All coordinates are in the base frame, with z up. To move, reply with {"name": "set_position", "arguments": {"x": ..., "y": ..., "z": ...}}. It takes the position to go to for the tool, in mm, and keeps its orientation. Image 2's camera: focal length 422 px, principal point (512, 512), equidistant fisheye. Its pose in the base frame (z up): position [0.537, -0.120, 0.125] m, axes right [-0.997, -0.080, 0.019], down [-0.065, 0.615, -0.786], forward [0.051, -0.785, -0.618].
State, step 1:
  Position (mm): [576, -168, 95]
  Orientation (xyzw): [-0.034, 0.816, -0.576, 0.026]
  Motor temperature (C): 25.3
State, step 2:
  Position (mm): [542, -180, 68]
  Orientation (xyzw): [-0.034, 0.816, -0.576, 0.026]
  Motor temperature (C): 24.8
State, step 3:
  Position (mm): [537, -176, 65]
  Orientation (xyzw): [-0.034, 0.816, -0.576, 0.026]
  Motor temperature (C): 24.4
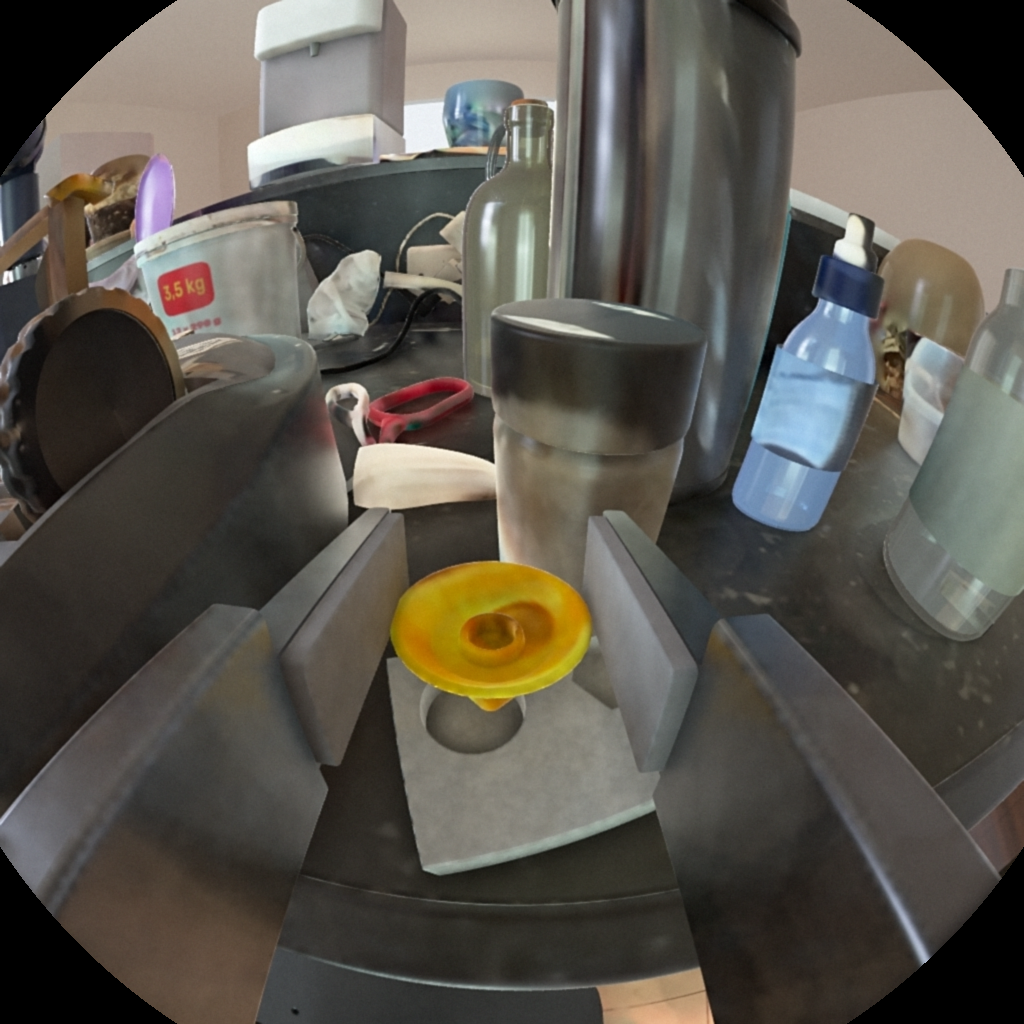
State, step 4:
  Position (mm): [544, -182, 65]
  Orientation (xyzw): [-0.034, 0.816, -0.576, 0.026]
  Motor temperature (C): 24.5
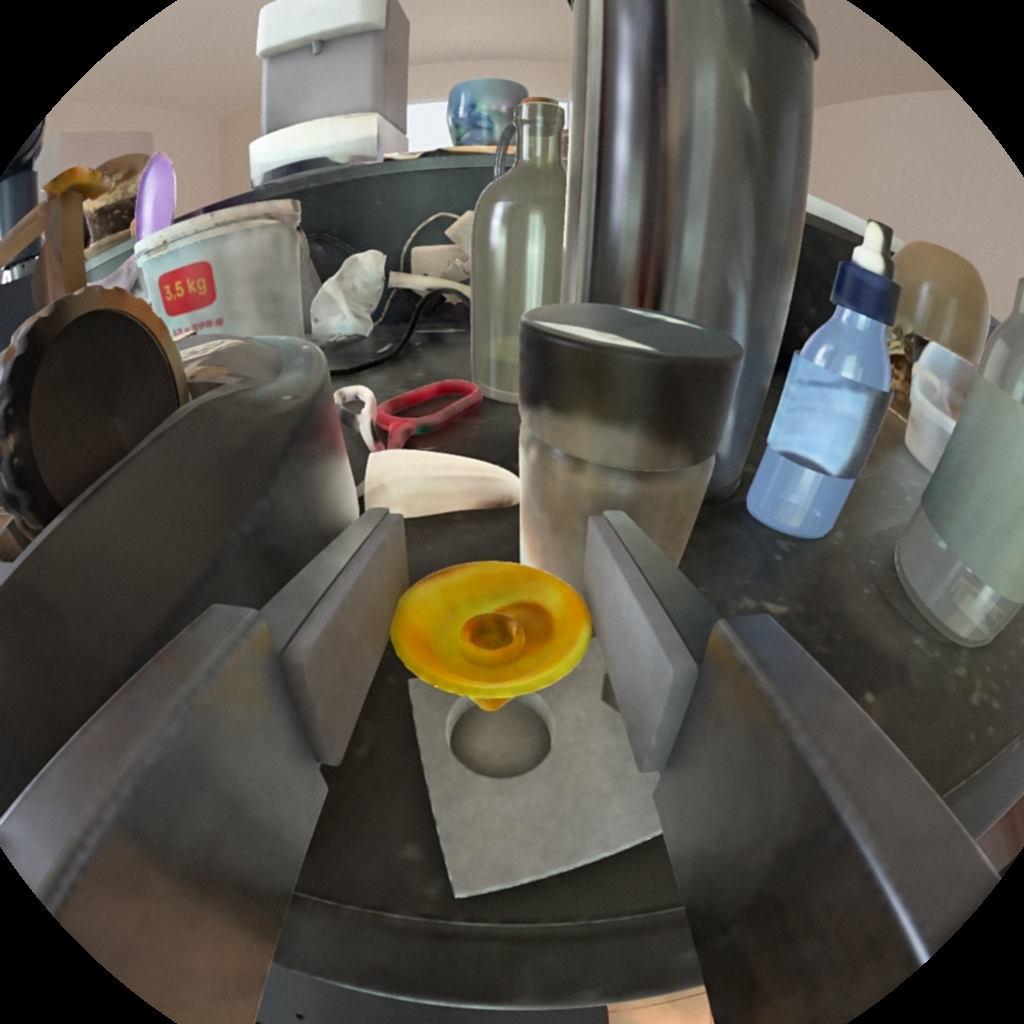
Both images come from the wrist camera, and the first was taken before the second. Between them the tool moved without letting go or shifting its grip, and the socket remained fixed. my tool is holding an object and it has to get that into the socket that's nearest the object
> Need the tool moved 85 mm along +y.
{"name": "set_position", "arguments": {"x": 544, "y": -97, "z": 65}}
